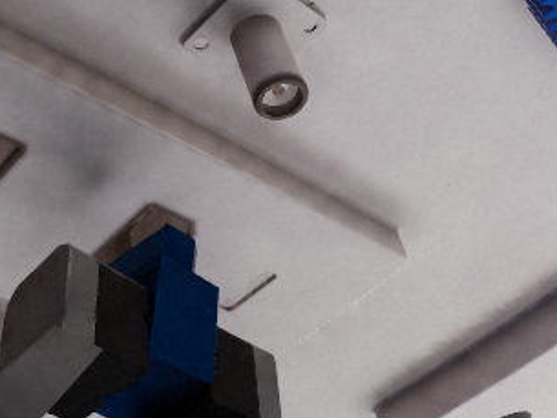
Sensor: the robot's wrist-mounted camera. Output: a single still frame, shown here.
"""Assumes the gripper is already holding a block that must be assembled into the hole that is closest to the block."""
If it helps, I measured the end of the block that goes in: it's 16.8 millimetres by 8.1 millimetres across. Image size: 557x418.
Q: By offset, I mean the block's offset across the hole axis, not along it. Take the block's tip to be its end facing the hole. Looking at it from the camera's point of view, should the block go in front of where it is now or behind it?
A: behind

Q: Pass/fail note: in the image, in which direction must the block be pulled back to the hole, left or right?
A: Left

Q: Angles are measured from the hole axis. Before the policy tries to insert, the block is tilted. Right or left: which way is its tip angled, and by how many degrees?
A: Right, 14 degrees
